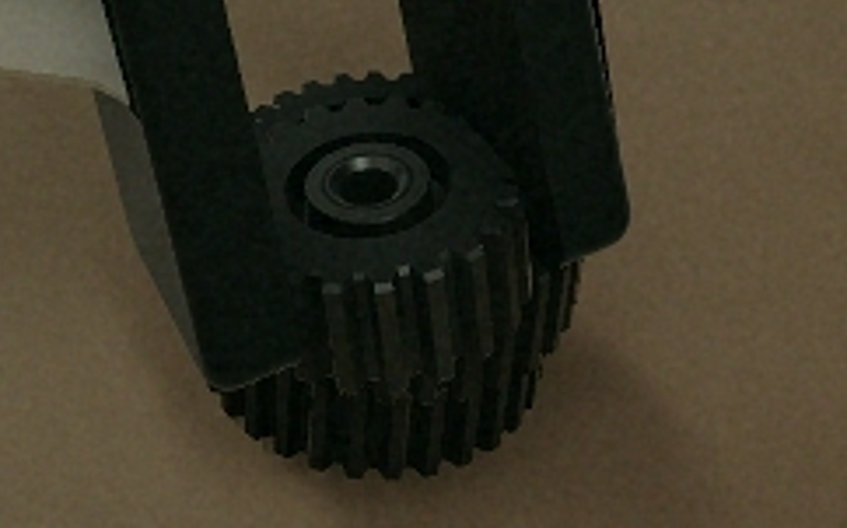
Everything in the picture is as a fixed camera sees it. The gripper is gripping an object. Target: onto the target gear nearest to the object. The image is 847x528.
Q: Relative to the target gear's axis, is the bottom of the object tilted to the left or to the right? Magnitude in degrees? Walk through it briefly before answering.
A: Bottom at (381, 284)
10 mm back along its center line: (366, 177)
If it were straight, that would be at (390, 178)
The difference has a component of 23.9 px to the left
At about 13.9 px/mm, that's 23.9 / 13.9 = 1.7 mm
Its top leans asin(1.7 / 10) = 10° that way, so its bottom points to the right
So: right, 10°
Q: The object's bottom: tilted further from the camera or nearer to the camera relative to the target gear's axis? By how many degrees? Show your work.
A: If it were straight, the object would be seen about 48° from end-on
It's seen about 49° from end-on
Its top leans 49 - 48 = 1° further from the camera, so its bottom points nearer to the camera
So: nearer, 1°
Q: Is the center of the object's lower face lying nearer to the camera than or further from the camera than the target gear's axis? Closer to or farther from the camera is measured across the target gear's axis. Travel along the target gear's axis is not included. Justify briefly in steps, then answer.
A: Bottom at (381, 284), target gear at (401, 174)
Gap along the axis ≈ 5.3 mm
Pushed straight on, it lands at (377, 337)
Its miss has a component of 164.6 px nearer to the camera
Scale that way ≈ 8.22 px/mm
Offset = 164.6 / 8.22 = 20.0 mm
So: nearer
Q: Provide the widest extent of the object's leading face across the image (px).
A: 298 px
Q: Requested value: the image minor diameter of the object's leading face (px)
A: 203 px
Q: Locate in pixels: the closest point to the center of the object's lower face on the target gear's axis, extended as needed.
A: (405, 125)
